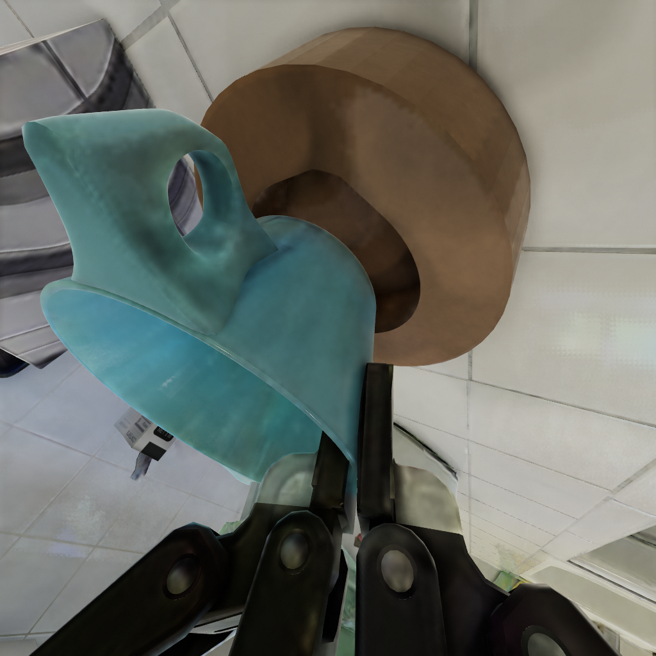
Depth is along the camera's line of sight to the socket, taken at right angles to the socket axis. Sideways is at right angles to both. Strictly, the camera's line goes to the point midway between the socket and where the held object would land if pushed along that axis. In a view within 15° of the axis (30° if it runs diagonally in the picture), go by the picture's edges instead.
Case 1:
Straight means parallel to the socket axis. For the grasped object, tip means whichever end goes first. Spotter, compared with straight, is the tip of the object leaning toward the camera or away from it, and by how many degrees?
Away from the camera, 11°

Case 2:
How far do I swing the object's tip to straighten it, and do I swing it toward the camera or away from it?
11°, toward the camera

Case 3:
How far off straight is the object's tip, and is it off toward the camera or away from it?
11°, away from the camera

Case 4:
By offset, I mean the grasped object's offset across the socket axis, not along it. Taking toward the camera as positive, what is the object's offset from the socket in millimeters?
-5.0 mm

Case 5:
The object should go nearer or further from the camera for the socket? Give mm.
Nearer, 5.0 mm.

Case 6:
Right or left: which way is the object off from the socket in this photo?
It's off to the left.

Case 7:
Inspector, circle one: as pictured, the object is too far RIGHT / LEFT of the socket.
Left
